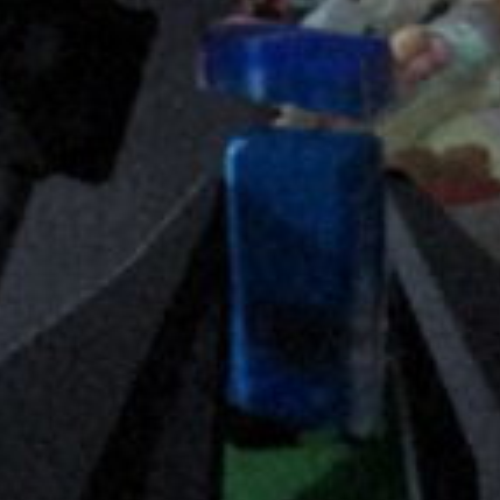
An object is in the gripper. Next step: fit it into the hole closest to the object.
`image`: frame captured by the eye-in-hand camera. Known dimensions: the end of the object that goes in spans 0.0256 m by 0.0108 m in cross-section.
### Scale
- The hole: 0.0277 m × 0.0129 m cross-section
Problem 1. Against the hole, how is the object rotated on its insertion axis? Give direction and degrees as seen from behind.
Clockwise 27°
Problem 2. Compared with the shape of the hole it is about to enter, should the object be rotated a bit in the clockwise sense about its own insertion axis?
No
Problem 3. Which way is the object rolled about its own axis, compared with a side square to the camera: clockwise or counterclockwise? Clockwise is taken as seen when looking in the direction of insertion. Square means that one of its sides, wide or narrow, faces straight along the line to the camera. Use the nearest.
clockwise
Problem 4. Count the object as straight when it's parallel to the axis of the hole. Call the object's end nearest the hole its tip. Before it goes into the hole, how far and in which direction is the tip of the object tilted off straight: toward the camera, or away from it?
2° toward the camera
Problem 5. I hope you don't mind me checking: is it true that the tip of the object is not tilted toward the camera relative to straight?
No
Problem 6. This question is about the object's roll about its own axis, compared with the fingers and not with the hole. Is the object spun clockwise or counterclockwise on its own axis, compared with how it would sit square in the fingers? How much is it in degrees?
19° clockwise
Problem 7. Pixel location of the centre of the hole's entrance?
(304, 420)
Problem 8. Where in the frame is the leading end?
(306, 412)
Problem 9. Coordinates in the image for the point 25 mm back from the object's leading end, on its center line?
(310, 297)
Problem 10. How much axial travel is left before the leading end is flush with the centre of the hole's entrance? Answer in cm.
0.22 cm
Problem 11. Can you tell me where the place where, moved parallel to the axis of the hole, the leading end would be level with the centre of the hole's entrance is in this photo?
(305, 420)
